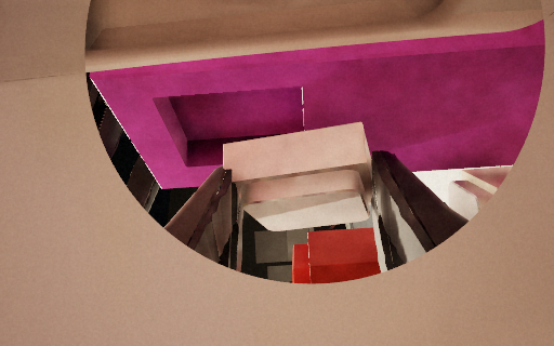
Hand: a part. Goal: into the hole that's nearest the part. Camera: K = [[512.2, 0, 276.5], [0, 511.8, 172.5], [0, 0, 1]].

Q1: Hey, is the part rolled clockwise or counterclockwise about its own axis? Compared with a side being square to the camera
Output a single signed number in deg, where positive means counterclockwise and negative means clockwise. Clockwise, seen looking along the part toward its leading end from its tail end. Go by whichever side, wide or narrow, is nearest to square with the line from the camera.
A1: 10
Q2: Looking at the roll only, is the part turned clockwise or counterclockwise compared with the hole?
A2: counterclockwise
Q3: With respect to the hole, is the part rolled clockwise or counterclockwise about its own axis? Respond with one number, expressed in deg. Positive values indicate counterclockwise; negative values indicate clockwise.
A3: 11
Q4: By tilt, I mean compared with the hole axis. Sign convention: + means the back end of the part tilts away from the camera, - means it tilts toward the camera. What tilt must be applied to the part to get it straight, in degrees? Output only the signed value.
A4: -6
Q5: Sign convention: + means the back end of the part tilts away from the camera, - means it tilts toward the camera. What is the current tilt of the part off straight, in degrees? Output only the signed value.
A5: +6
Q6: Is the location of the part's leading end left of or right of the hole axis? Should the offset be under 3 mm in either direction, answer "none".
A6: right
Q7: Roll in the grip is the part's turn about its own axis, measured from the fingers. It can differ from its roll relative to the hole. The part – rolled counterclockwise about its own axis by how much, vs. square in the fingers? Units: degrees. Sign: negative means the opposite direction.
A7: 9
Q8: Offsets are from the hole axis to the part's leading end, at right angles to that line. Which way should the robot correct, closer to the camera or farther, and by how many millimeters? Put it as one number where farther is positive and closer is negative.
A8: -4.1 mm
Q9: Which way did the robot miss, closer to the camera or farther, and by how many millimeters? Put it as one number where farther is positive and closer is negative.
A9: +4.1 mm
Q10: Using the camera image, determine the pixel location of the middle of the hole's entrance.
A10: [237, 131]
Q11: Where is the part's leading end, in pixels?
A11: [304, 158]
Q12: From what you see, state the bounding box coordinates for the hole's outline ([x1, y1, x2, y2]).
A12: [151, 86, 305, 167]
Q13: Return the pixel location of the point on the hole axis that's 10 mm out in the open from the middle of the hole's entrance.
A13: [237, 167]
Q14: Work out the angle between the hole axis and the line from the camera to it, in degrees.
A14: 58°
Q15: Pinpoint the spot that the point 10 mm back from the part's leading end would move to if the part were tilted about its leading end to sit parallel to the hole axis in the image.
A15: [307, 194]
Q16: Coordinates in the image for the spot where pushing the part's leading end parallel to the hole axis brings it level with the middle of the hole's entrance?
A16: [303, 137]
